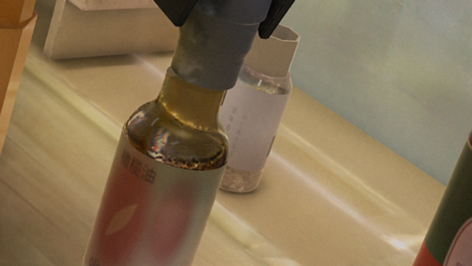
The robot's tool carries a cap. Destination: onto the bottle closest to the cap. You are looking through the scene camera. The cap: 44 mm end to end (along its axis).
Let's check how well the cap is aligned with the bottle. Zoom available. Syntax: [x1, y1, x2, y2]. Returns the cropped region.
[140, 0, 310, 170]
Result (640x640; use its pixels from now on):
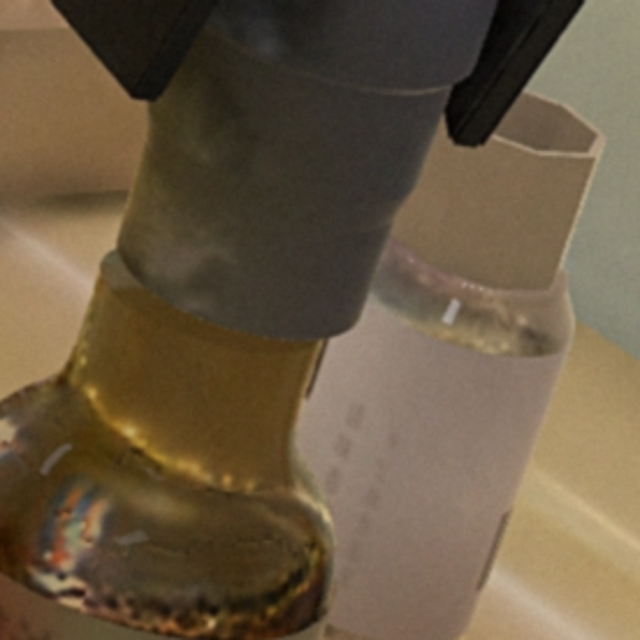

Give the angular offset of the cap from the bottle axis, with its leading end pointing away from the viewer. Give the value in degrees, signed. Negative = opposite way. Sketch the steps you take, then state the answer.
If it were straight, the cap would be seen about 68° from end-on
It's seen about 67° from end-on
Its tail end leans 68 - 67 = 1° toward the viewer, so its leading end points away from the viewer
Answer: 1

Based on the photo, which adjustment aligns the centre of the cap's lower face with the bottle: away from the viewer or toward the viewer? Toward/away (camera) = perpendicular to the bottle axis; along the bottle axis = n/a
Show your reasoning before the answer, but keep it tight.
Leading end at (238, 280), bottle at (213, 297)
Gap along the axis ≈ 3.6 mm
Pushed straight on, it lands at (228, 310)
Its miss has a component of 8.5 px toward the viewer
Scale that way ≈ 3.56 px/mm
Offset = 8.5 / 3.56 = 2.4 mm
Answer: Away

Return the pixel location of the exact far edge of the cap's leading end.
(253, 232)

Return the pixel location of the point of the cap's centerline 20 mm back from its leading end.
(292, 110)

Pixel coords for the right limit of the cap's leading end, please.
(360, 319)

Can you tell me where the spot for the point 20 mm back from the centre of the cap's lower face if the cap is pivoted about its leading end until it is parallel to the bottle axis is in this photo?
(293, 107)
